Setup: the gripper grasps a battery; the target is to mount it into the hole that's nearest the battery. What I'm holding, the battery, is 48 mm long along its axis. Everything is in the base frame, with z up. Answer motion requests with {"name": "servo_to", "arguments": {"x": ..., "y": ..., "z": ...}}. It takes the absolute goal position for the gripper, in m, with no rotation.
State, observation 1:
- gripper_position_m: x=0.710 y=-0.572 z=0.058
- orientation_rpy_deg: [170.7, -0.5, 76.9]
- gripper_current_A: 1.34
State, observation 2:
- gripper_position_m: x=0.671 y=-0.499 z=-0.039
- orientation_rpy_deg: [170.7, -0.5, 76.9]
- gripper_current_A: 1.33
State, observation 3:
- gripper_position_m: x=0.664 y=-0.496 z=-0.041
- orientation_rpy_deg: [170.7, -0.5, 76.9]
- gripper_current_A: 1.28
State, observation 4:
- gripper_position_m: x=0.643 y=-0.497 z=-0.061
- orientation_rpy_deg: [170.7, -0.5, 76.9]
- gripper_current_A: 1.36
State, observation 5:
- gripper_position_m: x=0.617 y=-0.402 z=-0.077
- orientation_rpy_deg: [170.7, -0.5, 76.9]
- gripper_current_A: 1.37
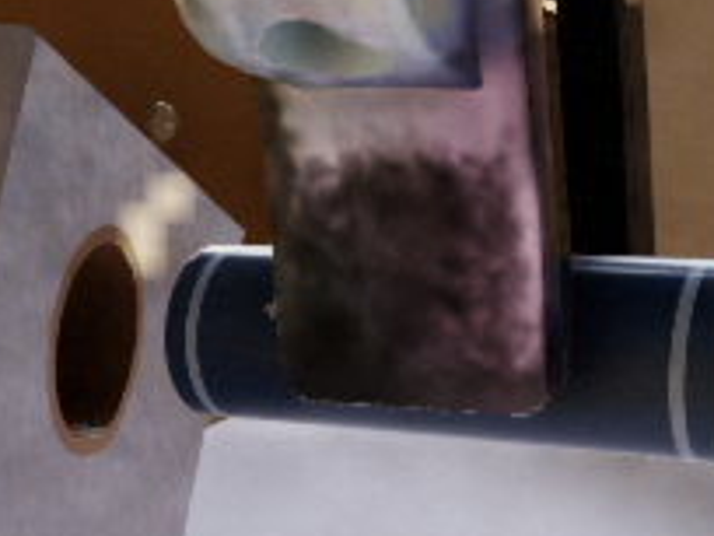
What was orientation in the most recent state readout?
[170.7, -0.5, 76.9]
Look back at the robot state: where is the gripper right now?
x=0.617 y=-0.402 z=-0.077
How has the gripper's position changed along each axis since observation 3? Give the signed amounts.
x=-0.047 y=0.094 z=-0.036
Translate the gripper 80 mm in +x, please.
{"name": "servo_to", "arguments": {"x": 0.697, "y": -0.402, "z": -0.077}}
